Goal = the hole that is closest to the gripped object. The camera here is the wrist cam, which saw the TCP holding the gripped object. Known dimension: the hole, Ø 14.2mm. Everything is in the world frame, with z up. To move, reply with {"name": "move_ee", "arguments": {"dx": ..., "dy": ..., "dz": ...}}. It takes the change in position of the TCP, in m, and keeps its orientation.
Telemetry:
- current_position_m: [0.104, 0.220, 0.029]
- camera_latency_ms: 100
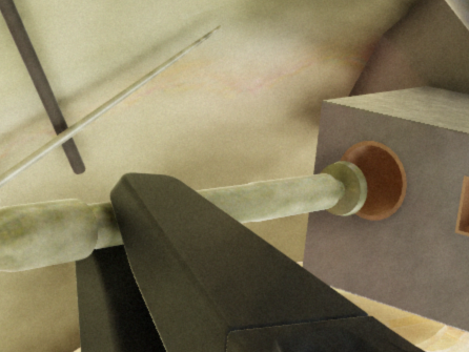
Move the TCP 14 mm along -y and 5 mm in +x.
{"name": "move_ee", "arguments": {"dx": 0.005, "dy": -0.014, "dz": 0.000}}
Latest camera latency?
100 ms
